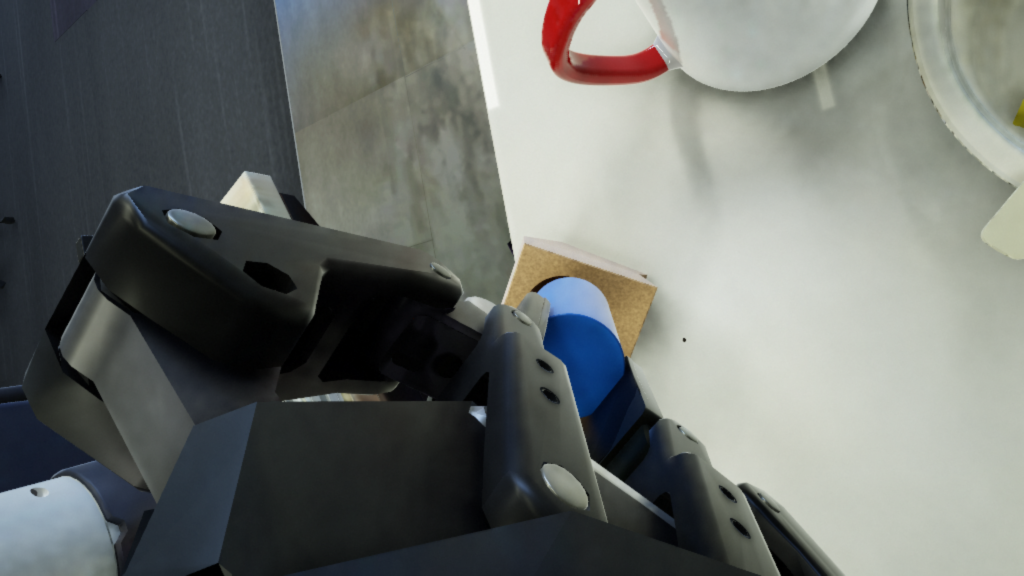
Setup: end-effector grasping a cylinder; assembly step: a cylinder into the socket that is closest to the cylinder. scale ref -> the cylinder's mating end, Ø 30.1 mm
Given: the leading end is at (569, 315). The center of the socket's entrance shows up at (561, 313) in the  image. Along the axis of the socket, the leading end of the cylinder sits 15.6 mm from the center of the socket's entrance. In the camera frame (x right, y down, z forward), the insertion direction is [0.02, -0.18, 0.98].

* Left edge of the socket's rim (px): (522, 313)
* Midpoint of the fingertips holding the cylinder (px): (563, 359)
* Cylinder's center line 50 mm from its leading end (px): (570, 358)
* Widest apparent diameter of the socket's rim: 78 px
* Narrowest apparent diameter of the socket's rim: 74 px
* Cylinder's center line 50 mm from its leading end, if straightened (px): (585, 357)
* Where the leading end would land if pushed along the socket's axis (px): (565, 307)

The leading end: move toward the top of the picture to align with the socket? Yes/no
No

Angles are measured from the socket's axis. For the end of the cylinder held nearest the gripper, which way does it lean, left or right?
left

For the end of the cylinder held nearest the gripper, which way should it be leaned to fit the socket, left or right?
right
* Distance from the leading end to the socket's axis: 3 mm
